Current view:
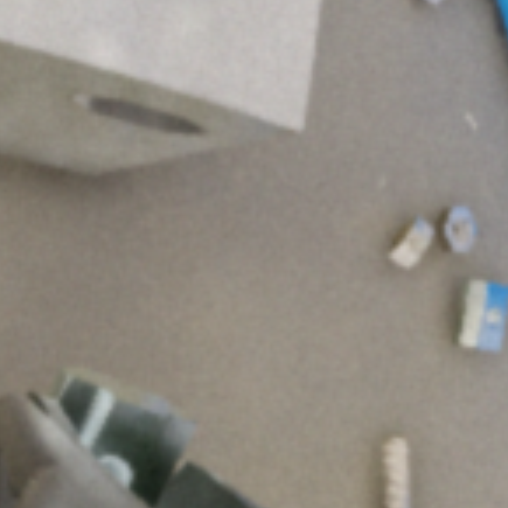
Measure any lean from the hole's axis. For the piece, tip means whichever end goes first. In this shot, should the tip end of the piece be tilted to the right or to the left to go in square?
It should be tilted to the left.

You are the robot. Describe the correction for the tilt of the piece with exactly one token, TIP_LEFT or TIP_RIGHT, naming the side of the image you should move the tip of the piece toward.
TIP_LEFT

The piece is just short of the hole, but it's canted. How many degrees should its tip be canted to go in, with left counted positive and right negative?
+15°

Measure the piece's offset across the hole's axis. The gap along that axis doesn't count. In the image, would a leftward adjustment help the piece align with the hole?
Yes

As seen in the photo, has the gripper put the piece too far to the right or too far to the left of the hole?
It has put it too far to the right.

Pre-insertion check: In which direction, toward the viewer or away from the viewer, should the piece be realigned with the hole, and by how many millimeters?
Away from the viewer, 12.1 mm

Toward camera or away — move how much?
12.1 mm away from the camera.

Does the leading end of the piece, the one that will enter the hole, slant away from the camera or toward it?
toward

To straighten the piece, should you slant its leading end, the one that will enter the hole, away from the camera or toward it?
away

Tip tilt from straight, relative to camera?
5° toward the camera.
